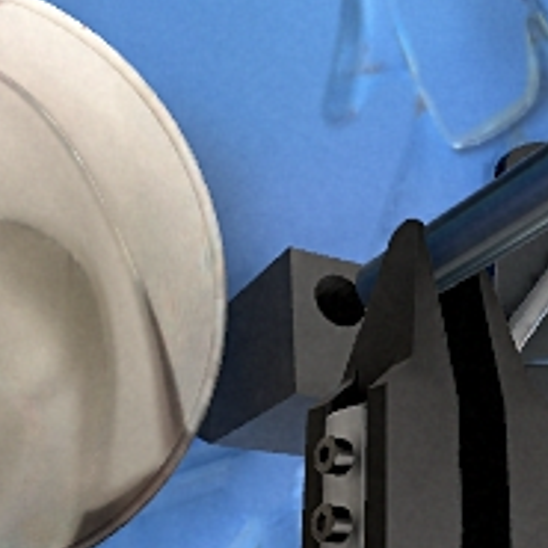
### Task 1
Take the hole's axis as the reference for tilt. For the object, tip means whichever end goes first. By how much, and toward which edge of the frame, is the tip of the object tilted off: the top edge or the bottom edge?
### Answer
4.4° toward the top edge
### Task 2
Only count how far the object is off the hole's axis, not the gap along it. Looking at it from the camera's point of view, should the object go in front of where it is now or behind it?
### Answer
behind
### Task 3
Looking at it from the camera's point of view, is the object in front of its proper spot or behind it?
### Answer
front
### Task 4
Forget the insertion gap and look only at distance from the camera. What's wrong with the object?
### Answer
Too close to the camera.
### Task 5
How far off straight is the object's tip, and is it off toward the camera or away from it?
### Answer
1.9°, toward the camera
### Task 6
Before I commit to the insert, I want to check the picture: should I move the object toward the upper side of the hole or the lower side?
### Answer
Move it toward the upper side in the picture.
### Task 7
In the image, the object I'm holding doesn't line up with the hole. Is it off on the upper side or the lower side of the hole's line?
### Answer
lower
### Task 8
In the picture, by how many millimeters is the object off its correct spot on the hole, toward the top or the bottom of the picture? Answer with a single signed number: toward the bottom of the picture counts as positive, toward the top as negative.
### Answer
+3.3 mm
